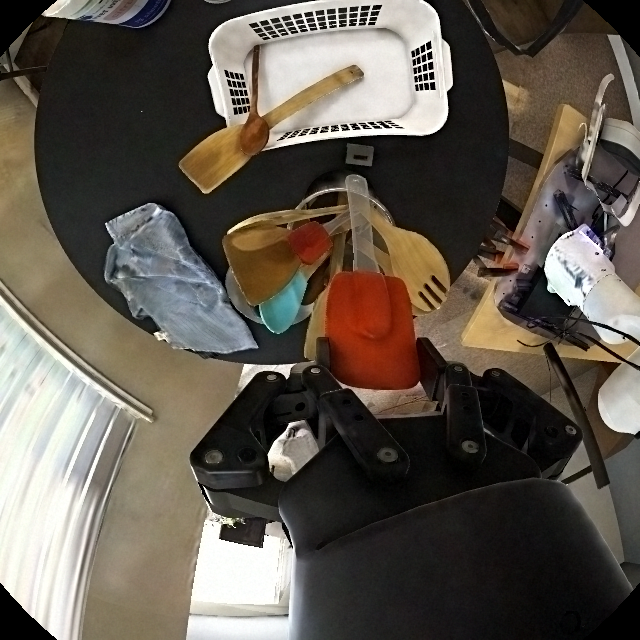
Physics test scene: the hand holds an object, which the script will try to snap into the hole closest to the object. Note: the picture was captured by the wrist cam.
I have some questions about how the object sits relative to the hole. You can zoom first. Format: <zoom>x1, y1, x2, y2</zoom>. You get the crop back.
<zoom>310, 130, 410, 230</zoom>
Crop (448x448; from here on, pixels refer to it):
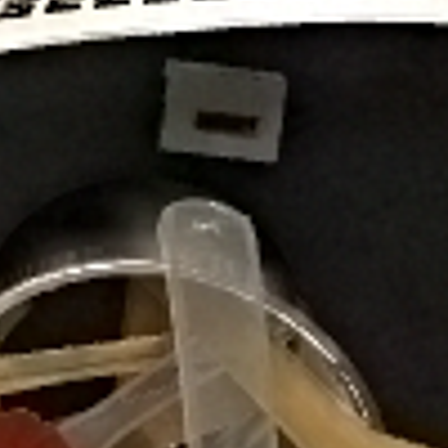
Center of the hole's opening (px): [227, 124]
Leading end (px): [202, 206]
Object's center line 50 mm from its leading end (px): [215, 296]
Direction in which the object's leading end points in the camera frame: [0.04, -0.80, 0.59]
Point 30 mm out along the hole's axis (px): [234, 138]

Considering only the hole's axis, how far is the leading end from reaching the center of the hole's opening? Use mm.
Unclear from nearly end-on: about 123 to 171 mm. A look from the side would help.
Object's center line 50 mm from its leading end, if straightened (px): [214, 254]
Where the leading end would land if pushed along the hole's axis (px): [181, 126]

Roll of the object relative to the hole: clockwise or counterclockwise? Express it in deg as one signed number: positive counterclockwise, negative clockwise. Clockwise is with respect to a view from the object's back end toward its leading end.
0

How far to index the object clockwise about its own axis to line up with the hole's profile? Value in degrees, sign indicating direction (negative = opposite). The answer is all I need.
0

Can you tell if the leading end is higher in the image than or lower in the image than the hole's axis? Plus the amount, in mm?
Lower, 1.6 mm

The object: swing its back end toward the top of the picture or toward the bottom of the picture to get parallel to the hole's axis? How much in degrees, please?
Up, 12°

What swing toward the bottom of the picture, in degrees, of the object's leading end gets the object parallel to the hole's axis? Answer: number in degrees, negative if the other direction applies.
12

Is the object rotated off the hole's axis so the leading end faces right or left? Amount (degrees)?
Left, 1°

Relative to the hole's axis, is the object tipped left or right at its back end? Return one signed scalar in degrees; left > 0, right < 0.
-1
